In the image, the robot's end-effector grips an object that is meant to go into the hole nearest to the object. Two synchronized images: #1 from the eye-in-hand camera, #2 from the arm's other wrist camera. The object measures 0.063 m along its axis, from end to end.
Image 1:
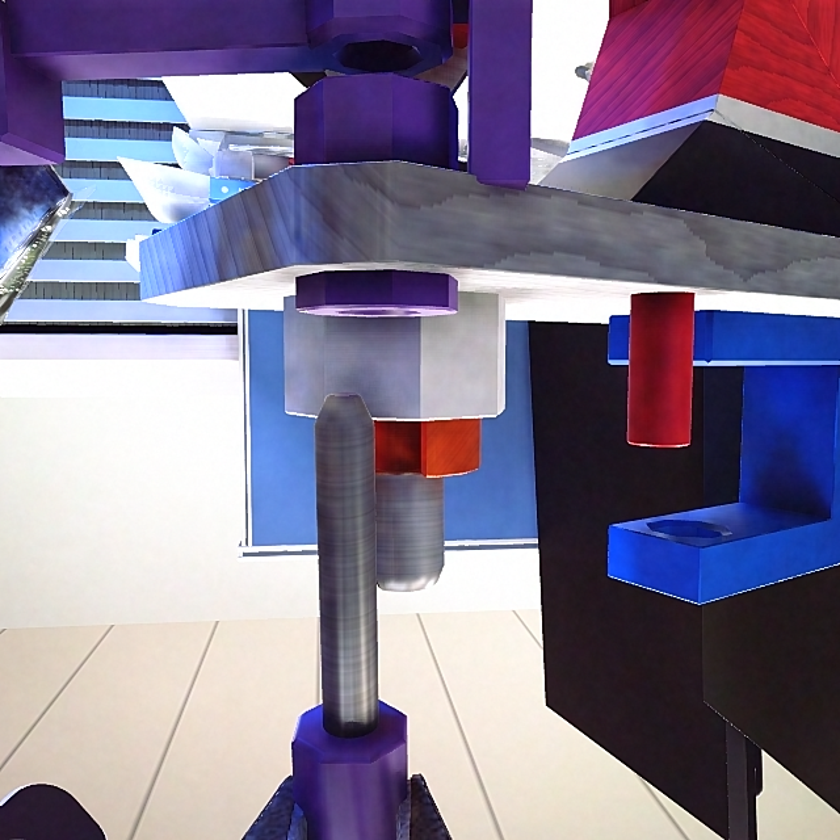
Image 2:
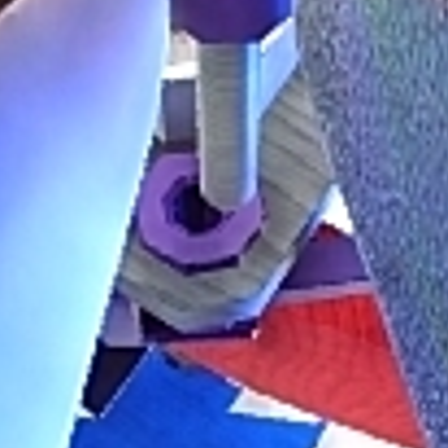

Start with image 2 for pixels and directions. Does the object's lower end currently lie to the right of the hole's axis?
yes
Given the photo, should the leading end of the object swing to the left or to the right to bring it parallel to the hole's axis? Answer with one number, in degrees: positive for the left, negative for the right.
0
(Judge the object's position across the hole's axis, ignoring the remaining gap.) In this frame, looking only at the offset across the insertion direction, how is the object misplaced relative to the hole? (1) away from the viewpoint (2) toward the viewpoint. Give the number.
2
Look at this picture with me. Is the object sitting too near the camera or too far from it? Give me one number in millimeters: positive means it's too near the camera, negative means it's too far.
+3.6 mm
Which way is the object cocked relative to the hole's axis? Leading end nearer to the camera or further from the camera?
nearer
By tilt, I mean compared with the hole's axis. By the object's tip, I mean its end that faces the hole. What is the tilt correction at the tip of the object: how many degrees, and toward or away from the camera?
5° away from the camera
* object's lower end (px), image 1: [343, 394]
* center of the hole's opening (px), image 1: [378, 312]
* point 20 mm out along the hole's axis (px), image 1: [378, 478]
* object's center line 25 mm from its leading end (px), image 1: [348, 598]
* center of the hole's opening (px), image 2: [198, 204]
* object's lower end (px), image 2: [227, 199]
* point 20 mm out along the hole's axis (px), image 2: [197, 139]
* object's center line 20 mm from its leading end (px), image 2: [228, 115]
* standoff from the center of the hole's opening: 9.6 mm
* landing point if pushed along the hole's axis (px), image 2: [226, 227]
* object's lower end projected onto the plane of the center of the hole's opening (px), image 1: [343, 310]
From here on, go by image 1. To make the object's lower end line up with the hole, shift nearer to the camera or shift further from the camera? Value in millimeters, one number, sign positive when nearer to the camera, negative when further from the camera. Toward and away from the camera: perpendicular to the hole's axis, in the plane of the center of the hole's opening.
-3.4
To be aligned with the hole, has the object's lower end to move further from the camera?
yes
